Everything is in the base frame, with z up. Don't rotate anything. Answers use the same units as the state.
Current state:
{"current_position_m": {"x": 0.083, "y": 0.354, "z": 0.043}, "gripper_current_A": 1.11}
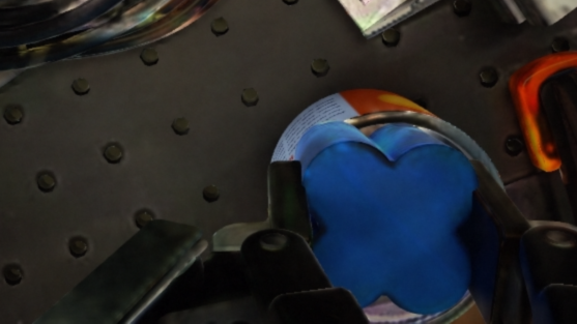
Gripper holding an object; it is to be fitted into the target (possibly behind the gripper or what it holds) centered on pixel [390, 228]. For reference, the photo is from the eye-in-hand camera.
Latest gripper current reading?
1.11 A
